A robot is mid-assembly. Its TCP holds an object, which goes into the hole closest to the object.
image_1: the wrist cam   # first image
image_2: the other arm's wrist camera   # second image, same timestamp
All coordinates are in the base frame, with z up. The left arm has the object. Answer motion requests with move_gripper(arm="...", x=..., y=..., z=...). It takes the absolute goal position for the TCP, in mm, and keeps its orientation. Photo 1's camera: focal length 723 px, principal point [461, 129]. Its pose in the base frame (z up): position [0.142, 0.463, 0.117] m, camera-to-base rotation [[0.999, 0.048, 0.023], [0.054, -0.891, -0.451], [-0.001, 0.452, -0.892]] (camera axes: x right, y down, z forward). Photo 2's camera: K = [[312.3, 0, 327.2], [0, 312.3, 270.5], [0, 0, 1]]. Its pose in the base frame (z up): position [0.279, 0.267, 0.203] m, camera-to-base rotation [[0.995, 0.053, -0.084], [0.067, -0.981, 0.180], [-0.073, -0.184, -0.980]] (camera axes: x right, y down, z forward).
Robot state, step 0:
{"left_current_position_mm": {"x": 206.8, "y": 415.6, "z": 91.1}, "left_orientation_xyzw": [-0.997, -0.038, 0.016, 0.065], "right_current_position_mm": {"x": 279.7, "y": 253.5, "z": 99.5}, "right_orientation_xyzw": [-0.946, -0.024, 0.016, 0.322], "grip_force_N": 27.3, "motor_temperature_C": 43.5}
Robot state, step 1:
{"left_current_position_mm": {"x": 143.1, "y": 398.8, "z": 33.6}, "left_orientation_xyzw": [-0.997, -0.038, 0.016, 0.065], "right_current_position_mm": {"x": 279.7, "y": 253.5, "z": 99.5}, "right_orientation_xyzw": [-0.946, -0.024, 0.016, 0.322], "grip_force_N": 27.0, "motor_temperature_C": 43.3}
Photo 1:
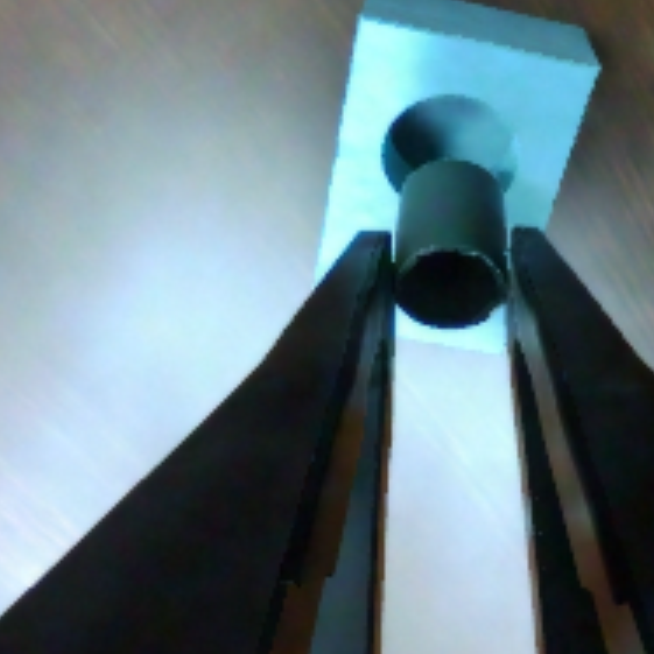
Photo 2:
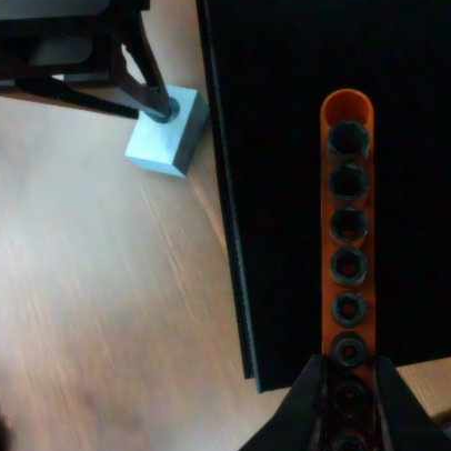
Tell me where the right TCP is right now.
{"x": 279.7, "y": 253.5, "z": 99.5}

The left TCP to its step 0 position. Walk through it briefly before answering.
Now at {"x": 143.1, "y": 398.8, "z": 33.6}
Move by {"x": 63.7, "y": 16.8, "z": 57.5}
x: 143.1 + 63.7 = 206.8
y: 398.8 + 16.8 = 415.6
z: 33.6 + 57.5 = 91.1
=> move_gripper(arm="left", x=206.8, y=415.6, z=91.1)
